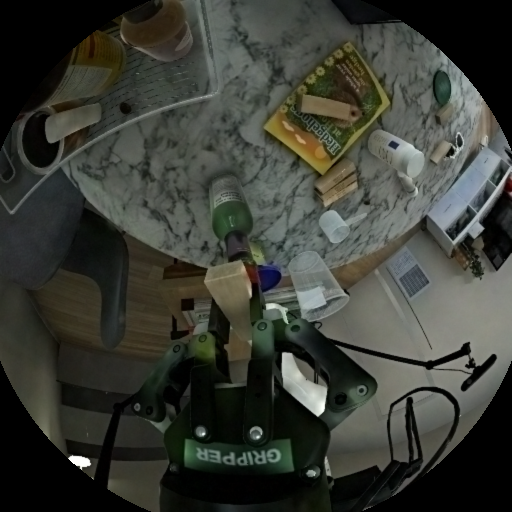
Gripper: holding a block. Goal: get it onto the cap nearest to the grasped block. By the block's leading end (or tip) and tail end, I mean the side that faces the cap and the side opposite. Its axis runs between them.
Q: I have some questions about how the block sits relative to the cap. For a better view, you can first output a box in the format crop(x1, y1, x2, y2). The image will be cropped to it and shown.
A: crop(170, 250, 290, 370)
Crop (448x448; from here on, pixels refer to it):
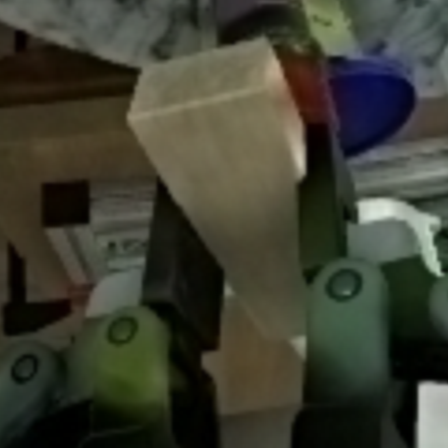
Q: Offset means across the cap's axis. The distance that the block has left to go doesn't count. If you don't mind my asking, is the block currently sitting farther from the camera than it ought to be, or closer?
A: closer
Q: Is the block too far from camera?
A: No
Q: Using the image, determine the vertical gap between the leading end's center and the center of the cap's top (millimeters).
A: 12.5
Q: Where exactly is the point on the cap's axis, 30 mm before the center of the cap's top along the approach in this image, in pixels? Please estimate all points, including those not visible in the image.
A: [320, 259]
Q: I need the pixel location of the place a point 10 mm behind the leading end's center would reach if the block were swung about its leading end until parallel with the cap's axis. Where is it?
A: [276, 227]
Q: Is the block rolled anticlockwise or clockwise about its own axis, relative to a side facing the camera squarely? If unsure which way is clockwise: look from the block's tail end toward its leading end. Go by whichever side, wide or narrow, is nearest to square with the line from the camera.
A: Anticlockwise
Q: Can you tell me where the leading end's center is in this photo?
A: [267, 185]
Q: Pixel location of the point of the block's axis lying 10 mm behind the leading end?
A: [266, 221]
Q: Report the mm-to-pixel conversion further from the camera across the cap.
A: 2.3
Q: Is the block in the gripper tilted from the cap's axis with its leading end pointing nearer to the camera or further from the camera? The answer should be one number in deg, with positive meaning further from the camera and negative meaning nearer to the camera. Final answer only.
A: +17
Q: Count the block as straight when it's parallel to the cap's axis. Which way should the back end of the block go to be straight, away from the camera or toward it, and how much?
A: Away from the camera, 17 degrees.
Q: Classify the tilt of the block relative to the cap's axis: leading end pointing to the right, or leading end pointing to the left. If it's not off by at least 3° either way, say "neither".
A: Right
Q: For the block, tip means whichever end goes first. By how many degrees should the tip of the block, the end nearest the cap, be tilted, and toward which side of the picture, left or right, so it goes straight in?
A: 9° to the left
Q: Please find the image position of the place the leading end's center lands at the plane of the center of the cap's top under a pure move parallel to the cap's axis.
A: [256, 136]
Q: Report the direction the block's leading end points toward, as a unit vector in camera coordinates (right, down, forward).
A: [-0.04, -0.55, 0.83]
